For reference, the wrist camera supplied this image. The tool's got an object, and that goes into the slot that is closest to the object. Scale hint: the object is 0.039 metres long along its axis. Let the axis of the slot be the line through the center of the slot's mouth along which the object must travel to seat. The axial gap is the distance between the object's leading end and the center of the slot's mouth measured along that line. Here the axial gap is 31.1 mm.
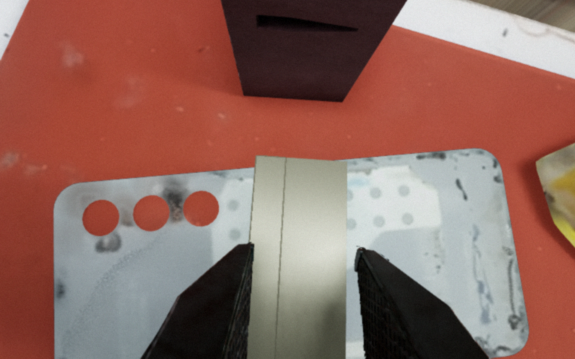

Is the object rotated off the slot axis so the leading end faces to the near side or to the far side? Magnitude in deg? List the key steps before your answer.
Leading end at [301, 158]
30 mm back along its center line: [295, 310]
If it were straight, that would be at [295, 305]
The difference has a component of 5.6 px to the near side
At about 1.55 px/mm, that's 5.6 / 1.55 = 3.6 mm
Its rear end leans asin(3.6 / 30) = 7° that way, so its leading end points to the far side
So: 7 degrees to the far side
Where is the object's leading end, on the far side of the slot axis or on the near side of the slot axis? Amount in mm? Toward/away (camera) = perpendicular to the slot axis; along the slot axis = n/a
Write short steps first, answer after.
Leading end at [301, 158], slot at [307, 26]
Gap along the axis ≈ 31.1 mm
Pushed straight in, it lands at [307, 21]
Its miss has a component of 4.3 px to the near side
Scale that way ≈ 2.73 px/mm
Offset = 4.3 / 2.73 = 1.6 mm
So: 1.6 mm to the near side
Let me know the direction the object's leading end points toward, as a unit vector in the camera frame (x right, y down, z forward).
[0.05, -0.97, 0.23]
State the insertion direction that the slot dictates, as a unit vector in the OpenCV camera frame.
[0.05, -0.99, 0.12]
